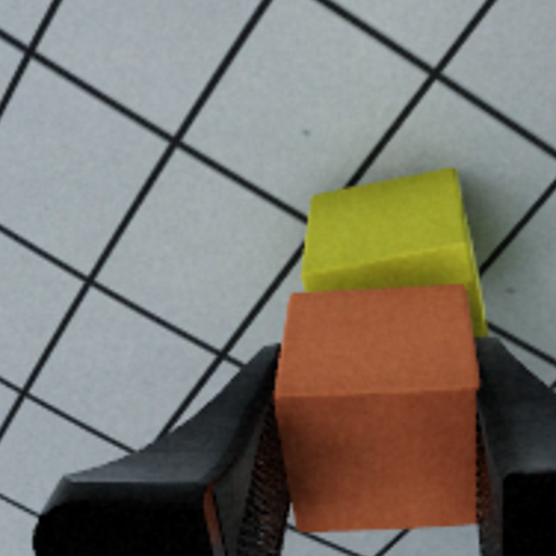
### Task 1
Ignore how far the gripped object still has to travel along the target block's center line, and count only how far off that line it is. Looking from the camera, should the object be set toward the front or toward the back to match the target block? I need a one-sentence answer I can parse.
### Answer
It should be set toward the front.

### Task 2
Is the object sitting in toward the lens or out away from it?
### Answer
out

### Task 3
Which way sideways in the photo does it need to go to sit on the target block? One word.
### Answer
right

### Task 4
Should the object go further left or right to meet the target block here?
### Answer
right

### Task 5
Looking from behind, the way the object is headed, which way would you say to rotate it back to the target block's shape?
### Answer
Counterclockwise.
